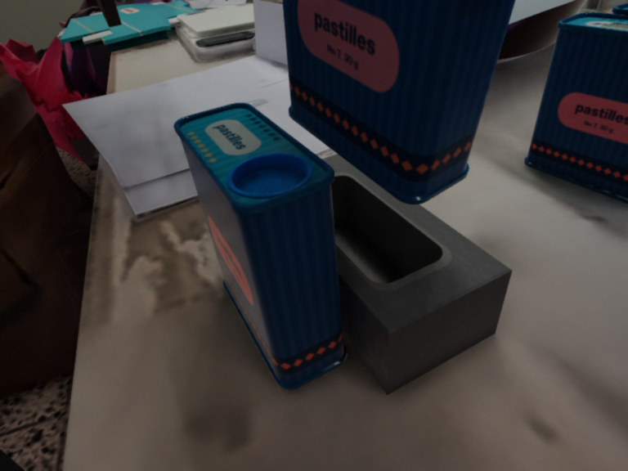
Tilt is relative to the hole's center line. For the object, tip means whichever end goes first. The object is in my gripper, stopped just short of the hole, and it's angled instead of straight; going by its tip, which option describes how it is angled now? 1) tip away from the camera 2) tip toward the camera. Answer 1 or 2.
1
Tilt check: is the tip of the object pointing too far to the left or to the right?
left
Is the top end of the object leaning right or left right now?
Right
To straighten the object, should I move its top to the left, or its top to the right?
Top to the left
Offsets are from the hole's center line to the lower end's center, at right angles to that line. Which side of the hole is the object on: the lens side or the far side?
the far side
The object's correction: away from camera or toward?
Toward the camera.
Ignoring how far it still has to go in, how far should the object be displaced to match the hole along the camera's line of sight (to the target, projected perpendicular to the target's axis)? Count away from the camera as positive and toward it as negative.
-3 mm
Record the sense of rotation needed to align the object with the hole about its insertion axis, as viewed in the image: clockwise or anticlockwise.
clockwise
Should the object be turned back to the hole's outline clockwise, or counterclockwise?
clockwise
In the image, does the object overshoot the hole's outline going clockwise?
No.
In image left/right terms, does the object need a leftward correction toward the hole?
Yes
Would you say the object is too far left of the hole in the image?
No
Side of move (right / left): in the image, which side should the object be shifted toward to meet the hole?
Left
